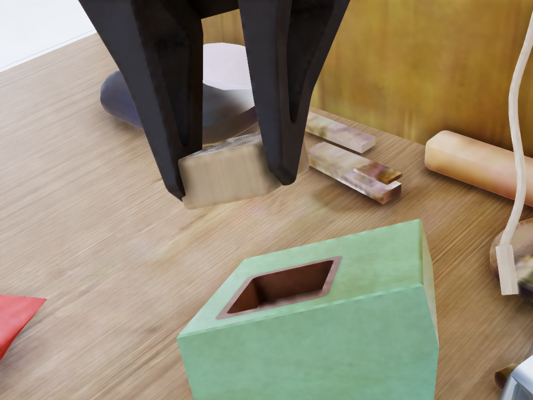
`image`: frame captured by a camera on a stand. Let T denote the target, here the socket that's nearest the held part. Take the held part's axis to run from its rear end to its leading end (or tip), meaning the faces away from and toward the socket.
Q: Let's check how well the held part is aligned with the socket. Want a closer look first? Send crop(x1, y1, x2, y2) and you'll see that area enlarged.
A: crop(160, 110, 420, 370)
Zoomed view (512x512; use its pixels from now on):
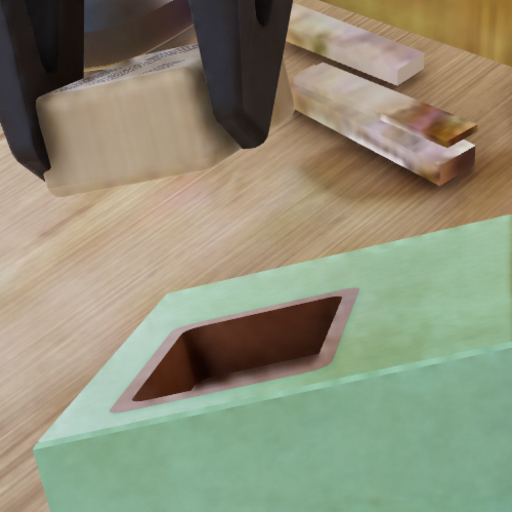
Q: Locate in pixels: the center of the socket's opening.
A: (243, 345)
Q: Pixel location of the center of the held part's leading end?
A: (180, 156)
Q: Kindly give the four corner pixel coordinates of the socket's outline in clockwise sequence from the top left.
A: (184, 329), (343, 294), (314, 363), (128, 404)
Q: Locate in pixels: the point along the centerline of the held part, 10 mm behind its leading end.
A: (162, 87)
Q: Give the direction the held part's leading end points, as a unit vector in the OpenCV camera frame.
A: [0.24, 0.96, 0.15]
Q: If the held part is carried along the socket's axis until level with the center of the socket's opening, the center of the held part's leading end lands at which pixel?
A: (232, 348)
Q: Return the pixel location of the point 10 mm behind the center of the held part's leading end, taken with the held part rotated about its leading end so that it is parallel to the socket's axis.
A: (161, 87)
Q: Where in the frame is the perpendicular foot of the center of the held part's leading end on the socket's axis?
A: (191, 152)
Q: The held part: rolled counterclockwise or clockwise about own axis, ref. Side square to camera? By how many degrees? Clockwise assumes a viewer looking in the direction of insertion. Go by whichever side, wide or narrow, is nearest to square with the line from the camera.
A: Clockwise, 23°
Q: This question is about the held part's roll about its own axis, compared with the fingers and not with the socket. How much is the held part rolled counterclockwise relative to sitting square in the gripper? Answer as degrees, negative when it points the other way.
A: -8
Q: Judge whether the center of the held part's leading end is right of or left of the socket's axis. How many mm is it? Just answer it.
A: Left, 1.7 mm
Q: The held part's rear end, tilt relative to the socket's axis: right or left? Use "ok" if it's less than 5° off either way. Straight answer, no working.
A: ok
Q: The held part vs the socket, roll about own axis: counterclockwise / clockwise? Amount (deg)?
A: Clockwise, 10°
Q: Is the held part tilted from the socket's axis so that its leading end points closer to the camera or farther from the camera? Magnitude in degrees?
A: Farther, 2°
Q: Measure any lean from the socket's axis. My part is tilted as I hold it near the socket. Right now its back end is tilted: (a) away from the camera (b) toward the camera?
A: b
